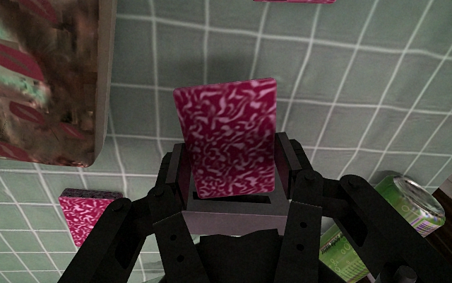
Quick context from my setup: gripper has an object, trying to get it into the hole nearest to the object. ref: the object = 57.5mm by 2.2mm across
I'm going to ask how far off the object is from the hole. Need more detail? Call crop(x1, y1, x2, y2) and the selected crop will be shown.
crop(160, 30, 360, 230)
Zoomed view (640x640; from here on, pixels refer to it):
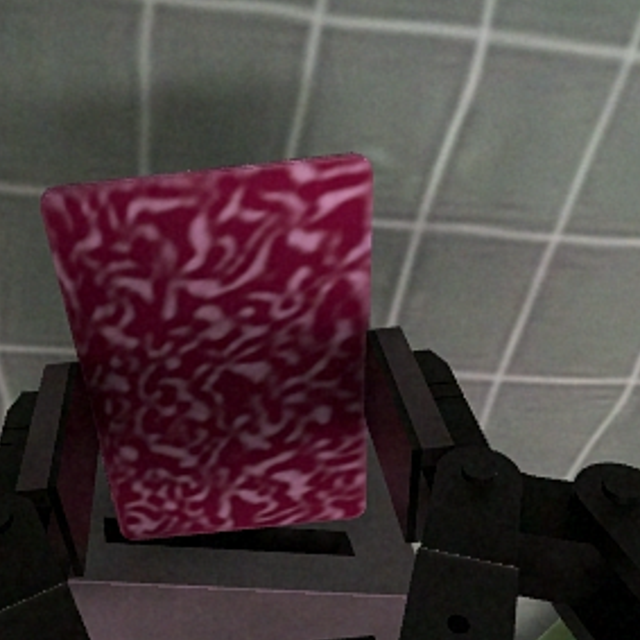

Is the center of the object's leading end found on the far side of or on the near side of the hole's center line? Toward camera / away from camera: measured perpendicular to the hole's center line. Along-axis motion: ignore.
near side

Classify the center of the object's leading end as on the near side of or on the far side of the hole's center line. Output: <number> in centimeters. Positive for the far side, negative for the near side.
-0.61

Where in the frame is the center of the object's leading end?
(241, 529)

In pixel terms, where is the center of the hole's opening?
(230, 536)

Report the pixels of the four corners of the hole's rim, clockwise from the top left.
(104, 516), (348, 531), (355, 556), (102, 542)

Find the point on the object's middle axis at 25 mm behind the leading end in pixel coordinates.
(232, 450)

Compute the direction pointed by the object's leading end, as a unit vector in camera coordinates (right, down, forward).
[0.10, 0.81, 0.57]

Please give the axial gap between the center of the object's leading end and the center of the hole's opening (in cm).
1.03

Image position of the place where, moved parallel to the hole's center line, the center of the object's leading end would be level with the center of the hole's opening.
(233, 557)

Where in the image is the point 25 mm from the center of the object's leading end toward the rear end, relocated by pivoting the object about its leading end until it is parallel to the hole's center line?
(262, 451)
